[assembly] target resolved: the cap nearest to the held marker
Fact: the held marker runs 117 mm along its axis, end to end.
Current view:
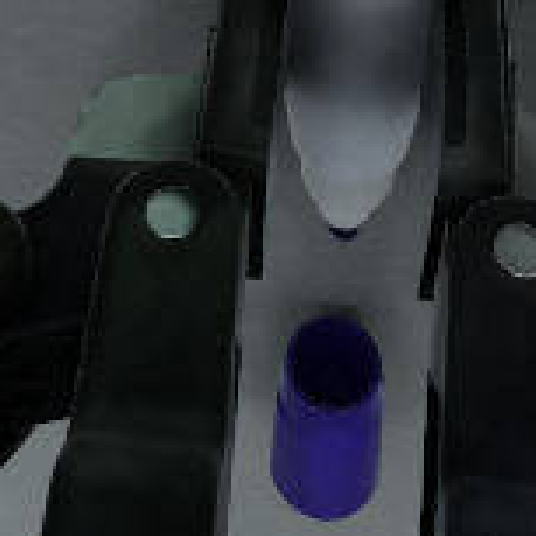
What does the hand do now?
It's lined up and straight, so guide it straight in.
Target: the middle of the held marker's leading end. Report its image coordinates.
[346, 232]
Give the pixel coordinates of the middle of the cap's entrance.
[333, 362]
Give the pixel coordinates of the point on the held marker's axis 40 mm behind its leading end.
[359, 43]
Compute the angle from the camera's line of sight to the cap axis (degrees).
28°
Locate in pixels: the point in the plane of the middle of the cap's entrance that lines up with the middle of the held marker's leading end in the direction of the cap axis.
[334, 362]
